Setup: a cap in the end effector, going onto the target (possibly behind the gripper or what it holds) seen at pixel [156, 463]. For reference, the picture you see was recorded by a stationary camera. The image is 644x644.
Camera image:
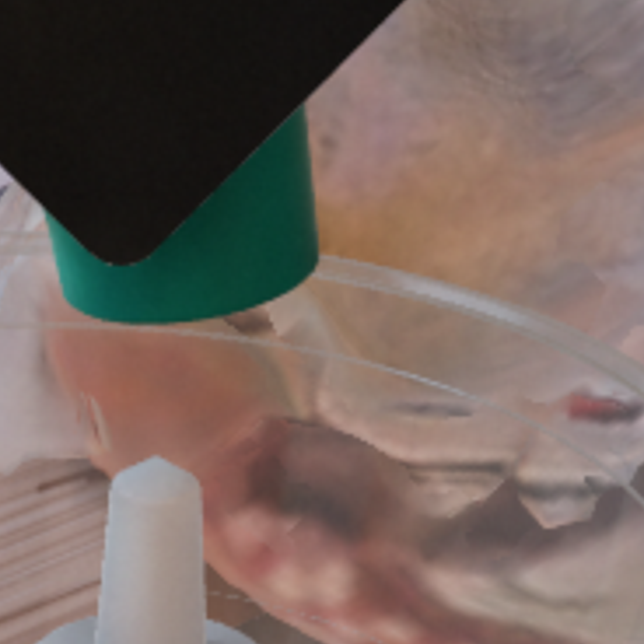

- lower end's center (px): [191, 278]
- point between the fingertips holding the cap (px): [53, 83]
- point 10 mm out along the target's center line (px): [161, 321]
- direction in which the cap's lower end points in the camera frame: [0.17, 0.89, 0.42]
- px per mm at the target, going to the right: 15.0
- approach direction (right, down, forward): [-0.02, 0.89, 0.45]
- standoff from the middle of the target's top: 13 mm
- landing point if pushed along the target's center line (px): [184, 465]
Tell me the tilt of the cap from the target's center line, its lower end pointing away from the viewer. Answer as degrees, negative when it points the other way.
-1
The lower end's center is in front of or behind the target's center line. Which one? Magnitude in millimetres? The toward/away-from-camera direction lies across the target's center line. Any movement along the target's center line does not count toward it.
0 mm
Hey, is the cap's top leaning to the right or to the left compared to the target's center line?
left
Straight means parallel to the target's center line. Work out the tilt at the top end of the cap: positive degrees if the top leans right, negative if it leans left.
-11°
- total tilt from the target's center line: 11°
